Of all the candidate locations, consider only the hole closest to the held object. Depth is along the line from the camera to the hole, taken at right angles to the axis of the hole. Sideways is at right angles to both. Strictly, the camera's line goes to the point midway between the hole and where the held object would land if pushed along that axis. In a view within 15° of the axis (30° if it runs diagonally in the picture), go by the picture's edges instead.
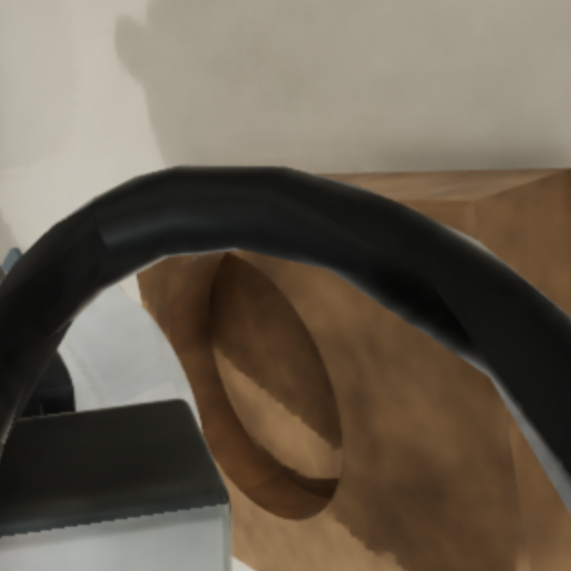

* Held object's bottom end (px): [120, 394]
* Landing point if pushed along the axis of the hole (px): [249, 346]
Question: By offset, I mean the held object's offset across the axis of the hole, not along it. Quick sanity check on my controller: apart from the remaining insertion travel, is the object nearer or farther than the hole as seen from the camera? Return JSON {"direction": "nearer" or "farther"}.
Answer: {"direction": "nearer"}
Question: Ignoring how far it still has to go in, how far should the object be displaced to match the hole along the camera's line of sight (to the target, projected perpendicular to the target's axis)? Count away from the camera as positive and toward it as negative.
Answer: +8.0 mm
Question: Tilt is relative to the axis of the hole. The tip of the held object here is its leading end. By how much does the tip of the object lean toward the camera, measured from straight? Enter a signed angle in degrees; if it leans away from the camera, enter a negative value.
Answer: -6°
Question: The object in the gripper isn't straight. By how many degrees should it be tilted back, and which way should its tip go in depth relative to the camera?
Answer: 6°, tip toward the camera
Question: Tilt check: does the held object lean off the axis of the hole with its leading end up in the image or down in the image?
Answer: Up
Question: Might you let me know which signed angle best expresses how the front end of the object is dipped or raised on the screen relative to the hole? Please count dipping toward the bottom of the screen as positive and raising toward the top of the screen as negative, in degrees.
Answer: -4°
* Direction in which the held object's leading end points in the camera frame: [0.80, -0.26, 0.53]
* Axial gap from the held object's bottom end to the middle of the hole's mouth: 32.8 mm
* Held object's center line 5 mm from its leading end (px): [100, 403]
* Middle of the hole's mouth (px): [245, 384]
